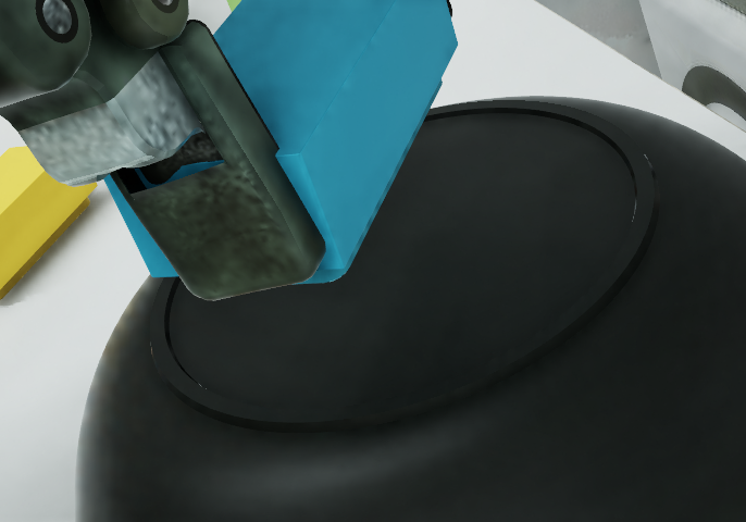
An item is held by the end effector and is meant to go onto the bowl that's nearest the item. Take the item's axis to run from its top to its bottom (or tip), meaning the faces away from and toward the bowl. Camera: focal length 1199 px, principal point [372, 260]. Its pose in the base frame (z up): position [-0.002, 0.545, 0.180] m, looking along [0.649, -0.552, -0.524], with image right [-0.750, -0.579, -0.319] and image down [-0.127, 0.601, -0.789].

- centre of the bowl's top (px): [393, 242]
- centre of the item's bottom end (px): [326, 175]
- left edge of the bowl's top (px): [137, 344]
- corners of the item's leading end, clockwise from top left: [314, 92], [447, 77], [343, 284], [185, 290]
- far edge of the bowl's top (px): [346, 132]
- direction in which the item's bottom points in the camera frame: [0.29, 0.79, 0.55]
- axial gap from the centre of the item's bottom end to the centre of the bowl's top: 22.5 mm
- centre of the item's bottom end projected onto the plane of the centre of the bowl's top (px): [370, 281]
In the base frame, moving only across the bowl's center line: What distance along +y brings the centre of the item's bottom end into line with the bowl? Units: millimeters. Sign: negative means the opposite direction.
-10.9
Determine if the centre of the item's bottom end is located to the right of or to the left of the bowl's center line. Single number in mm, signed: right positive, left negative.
-6.3
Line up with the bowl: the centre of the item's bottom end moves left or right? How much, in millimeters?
right, 6.3 mm
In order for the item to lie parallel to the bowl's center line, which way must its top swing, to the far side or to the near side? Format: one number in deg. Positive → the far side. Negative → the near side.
1.6
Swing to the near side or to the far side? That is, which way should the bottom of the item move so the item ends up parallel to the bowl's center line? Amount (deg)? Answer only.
near side, 1.6°
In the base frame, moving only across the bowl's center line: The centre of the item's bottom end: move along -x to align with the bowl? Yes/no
no
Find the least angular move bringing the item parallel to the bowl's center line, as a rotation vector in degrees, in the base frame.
[0, 2, 0]
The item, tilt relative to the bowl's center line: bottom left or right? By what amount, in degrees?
left, 1.8°
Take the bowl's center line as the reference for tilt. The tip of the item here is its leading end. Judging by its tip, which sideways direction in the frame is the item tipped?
Left
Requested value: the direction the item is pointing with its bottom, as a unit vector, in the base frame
[0.04, 0.01, -1.00]
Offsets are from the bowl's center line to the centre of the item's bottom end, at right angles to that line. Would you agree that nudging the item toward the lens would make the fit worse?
Yes
